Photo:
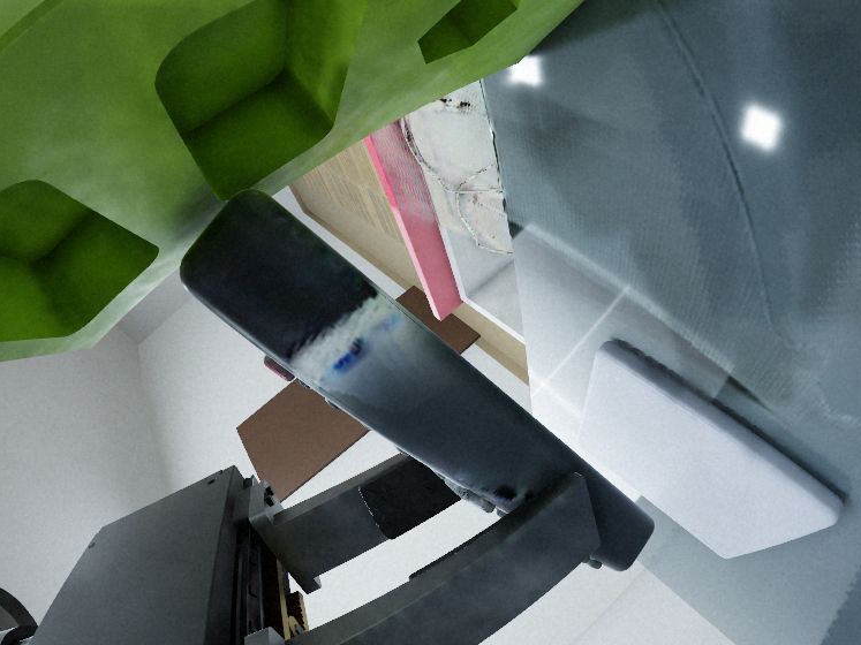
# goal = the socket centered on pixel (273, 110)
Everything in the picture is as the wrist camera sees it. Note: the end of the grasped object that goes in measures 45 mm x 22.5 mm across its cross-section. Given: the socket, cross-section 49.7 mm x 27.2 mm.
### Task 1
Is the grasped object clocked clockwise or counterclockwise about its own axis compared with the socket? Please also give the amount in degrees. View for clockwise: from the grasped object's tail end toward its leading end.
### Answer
1° clockwise
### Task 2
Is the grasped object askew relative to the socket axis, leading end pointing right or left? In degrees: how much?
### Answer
14° left
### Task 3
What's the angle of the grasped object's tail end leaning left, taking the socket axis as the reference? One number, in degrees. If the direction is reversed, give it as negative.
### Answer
-14
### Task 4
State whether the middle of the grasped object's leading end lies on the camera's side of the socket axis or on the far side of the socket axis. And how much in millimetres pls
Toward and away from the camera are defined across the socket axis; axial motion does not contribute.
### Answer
32 mm to the far side
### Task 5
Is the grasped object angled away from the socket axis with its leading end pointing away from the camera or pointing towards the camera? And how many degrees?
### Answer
5° towards
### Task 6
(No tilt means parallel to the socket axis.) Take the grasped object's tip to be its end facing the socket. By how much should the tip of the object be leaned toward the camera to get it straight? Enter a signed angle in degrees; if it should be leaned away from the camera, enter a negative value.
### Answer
-5°
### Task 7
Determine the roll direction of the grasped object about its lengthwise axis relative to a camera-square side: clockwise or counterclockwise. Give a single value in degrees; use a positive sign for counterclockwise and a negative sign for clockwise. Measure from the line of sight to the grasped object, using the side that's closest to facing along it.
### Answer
-2
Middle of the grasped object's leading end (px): (220, 241)
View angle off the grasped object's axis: 78°
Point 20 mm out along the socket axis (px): (348, 212)
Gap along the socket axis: 3 mm
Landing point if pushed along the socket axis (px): (212, 230)
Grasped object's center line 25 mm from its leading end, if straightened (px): (286, 331)
